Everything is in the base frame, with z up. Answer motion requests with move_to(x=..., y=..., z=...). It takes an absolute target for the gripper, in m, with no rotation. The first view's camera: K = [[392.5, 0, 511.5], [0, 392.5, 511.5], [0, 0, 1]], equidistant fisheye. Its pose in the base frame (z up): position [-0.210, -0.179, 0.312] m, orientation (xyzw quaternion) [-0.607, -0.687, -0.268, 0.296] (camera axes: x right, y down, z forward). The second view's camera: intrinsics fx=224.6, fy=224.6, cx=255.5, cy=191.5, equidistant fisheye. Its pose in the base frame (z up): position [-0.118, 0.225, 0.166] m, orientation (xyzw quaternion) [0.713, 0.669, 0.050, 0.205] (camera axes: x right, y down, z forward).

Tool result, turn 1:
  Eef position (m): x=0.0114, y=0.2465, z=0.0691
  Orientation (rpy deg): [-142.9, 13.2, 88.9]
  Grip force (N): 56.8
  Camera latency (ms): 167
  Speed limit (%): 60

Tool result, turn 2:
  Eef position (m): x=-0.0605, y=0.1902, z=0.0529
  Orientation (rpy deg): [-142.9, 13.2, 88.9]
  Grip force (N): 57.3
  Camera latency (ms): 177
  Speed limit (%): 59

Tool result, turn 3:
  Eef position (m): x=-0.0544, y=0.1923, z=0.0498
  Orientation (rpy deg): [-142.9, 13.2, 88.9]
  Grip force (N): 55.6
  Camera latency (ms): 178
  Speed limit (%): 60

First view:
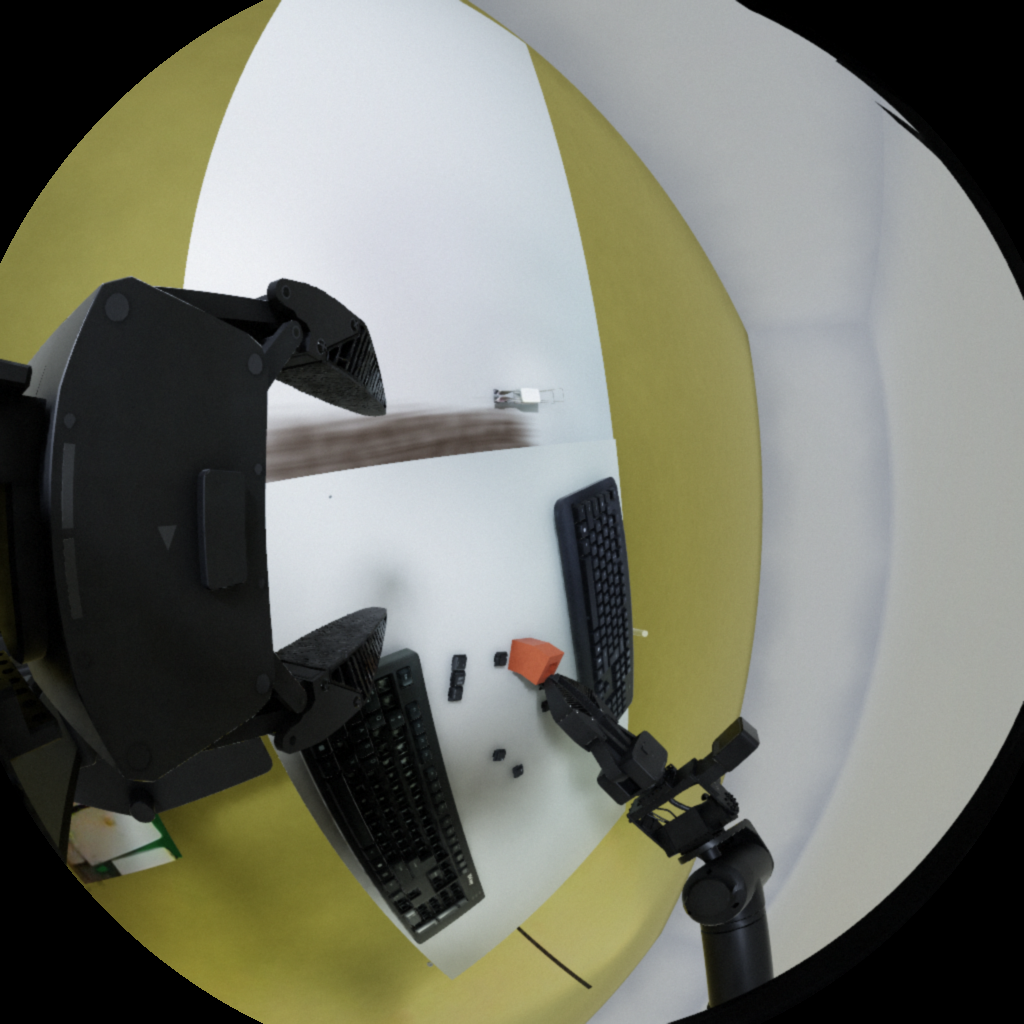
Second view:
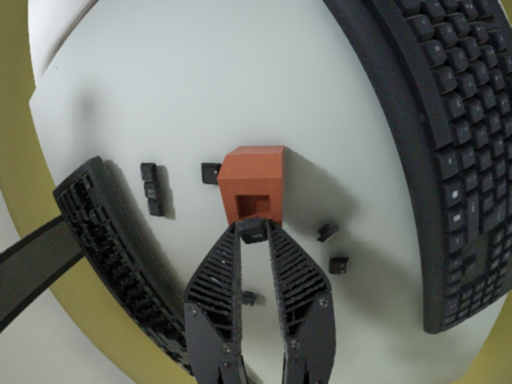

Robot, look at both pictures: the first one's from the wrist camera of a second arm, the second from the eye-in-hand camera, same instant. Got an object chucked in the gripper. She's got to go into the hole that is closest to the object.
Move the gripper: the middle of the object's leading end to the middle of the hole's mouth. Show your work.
Now at x=-0.0544, y=0.1923, z=0.0498
Move by x=-0.0107, y=0.0014, z=0.0002
x: -0.0544 - 0.0107 = -0.0651
y: 0.1923 + 0.0014 = 0.1937
z: 0.0498 + 0.0002 = 0.0500
Answer: move_to(x=-0.0651, y=0.1937, z=0.0500)
